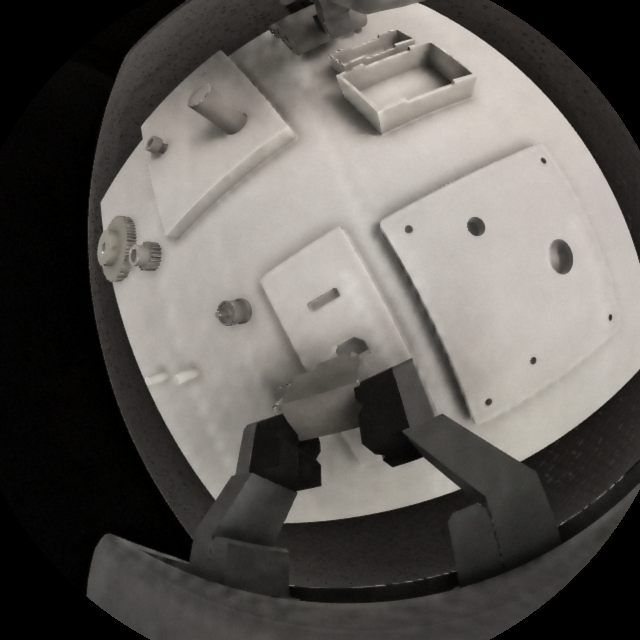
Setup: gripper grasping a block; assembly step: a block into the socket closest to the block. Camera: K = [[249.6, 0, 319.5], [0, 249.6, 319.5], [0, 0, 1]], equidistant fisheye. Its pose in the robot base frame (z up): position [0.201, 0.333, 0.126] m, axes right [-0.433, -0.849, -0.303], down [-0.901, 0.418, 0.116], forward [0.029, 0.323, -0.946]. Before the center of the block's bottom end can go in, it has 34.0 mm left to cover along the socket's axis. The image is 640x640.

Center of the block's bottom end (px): (338, 368)
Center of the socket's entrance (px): (348, 351)
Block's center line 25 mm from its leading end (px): (326, 412)
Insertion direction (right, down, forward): [0.30, -0.12, 0.95]
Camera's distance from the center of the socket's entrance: 11.7 cm
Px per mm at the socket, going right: 2.1
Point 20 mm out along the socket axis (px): (338, 363)
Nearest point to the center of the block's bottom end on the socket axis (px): (328, 375)
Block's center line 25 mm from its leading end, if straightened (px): (314, 398)
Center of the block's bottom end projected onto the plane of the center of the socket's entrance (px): (355, 346)
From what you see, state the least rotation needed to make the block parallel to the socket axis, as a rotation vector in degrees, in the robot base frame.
[-3, 10, 0]
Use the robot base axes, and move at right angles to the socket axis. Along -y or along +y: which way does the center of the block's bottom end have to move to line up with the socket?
+y
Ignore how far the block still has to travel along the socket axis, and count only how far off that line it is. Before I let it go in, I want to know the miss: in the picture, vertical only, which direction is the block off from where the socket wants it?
Up
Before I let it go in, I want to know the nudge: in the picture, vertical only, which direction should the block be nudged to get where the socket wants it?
Down
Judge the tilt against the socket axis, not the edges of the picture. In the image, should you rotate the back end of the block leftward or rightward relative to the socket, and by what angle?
Leftward, 7°
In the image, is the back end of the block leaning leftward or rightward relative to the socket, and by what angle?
Rightward, 7°
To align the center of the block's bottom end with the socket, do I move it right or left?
Left
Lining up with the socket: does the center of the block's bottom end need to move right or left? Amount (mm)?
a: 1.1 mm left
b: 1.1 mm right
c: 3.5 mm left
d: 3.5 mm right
c
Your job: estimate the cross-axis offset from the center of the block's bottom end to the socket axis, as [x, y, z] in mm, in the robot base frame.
[-0.9, 4.4, 0.0]
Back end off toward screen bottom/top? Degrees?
Toward screen bottom, 8°
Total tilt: 11°
